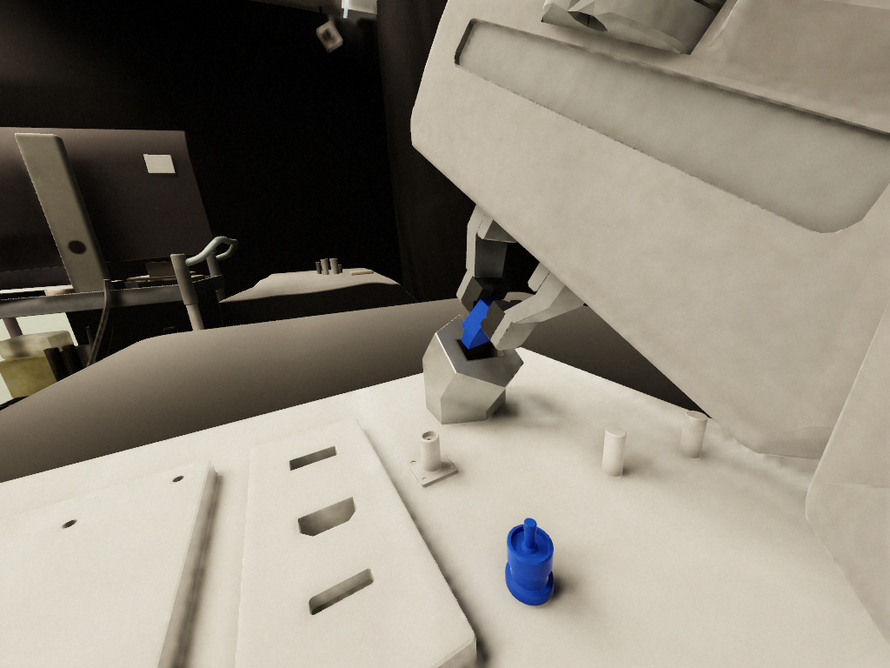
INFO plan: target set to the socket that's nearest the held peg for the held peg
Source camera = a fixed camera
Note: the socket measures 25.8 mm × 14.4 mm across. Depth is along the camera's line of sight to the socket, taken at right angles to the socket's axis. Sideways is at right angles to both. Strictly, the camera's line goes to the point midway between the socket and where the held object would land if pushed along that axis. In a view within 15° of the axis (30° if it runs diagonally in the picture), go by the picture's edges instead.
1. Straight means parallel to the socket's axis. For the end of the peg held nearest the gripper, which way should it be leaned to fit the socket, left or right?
right
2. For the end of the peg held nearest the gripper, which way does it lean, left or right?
left
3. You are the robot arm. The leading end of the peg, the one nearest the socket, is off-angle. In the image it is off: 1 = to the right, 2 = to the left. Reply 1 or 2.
1
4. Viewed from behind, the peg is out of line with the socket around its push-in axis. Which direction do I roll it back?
Clockwise
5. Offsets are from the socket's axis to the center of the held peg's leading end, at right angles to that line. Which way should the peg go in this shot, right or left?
It should go right.
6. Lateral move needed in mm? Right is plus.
3.7 mm
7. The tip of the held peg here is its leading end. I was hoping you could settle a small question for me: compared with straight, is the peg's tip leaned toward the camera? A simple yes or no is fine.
No
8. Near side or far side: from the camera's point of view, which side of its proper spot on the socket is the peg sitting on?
Near side
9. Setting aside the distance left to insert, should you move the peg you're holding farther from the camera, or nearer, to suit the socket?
Farther
